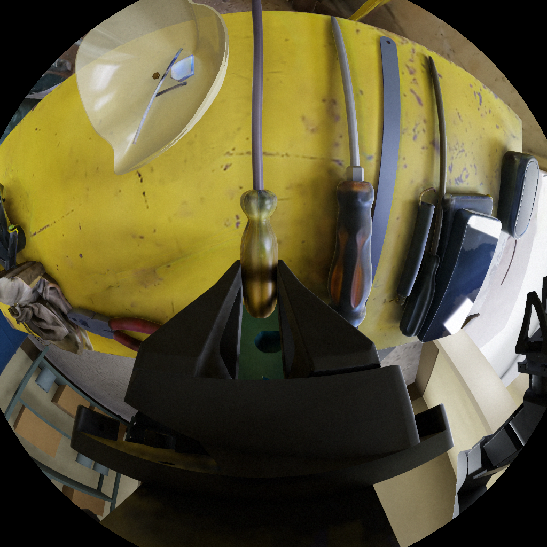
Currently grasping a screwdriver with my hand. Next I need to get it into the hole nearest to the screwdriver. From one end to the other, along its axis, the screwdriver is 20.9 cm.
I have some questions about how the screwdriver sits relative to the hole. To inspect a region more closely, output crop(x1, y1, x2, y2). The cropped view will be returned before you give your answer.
crop(190, 180, 380, 370)
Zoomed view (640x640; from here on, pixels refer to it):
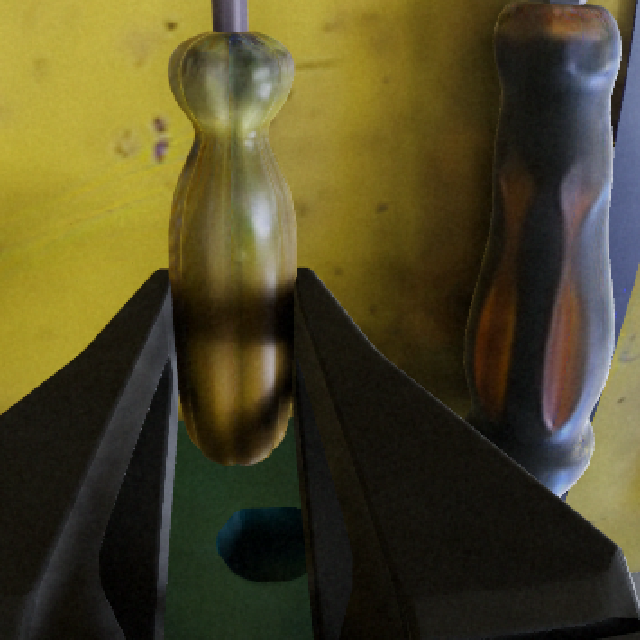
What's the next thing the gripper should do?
Tilt the screwdriver's tail end 4° toward the viewer, pivoting on its leading end. Shift the screwdriver 5.5 mm to the right and 3.1 mm away from the viewer. Then guide it straight in.
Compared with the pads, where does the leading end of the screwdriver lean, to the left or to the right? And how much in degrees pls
right, 1°
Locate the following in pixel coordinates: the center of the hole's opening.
[270, 540]
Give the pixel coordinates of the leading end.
[238, 448]
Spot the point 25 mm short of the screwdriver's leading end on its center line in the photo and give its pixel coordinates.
[232, 325]
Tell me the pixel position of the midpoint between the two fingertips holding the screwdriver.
[234, 297]
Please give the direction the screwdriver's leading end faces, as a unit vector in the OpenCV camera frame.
[0.01, 0.90, 0.44]
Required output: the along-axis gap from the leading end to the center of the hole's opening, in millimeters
29.0 mm
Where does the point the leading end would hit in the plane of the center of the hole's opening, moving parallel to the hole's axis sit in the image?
[245, 552]
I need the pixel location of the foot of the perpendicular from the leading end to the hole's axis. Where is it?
[267, 436]
